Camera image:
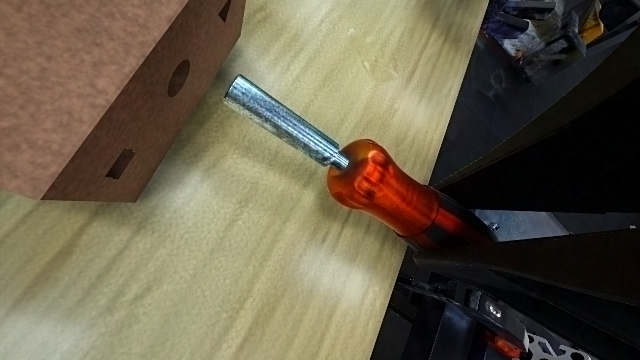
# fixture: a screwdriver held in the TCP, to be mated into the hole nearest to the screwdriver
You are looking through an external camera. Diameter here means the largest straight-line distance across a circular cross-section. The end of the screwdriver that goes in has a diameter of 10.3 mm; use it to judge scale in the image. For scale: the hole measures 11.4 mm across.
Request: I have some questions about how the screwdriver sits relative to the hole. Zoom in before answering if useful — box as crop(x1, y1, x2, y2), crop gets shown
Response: crop(100, 0, 310, 210)
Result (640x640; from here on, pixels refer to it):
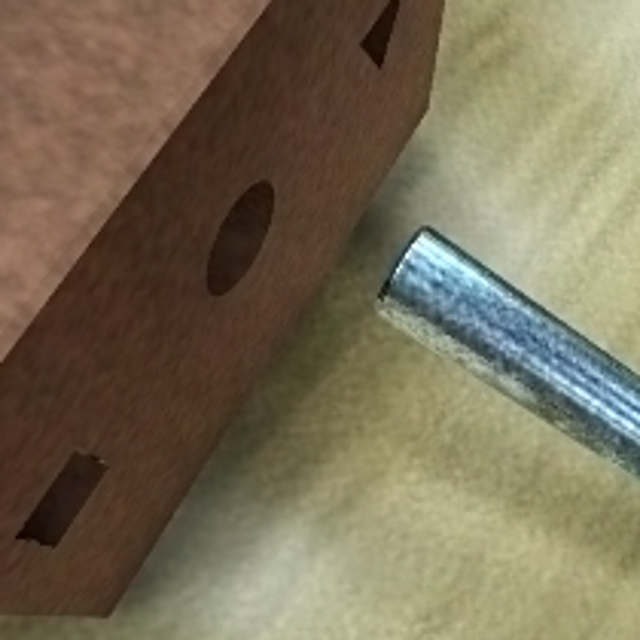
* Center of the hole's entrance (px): (241, 239)
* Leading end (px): (397, 267)
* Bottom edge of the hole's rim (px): (214, 296)
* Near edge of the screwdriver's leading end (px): (395, 264)
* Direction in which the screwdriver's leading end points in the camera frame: [-0.78, -0.47, -0.41]
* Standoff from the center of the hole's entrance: 12 mm
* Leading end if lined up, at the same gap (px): (368, 311)
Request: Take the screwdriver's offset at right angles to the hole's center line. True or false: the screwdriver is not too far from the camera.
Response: False
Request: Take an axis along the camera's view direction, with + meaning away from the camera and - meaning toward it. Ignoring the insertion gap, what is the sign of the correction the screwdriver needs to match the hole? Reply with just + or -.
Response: -
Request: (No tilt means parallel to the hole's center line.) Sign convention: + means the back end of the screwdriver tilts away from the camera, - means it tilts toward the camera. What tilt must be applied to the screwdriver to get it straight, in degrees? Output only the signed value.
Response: -5
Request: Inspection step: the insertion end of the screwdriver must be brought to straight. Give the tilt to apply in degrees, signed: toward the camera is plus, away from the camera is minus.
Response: -5°
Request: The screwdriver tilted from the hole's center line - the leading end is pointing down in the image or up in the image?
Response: Up
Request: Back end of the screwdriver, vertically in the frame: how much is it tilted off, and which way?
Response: 3°, down
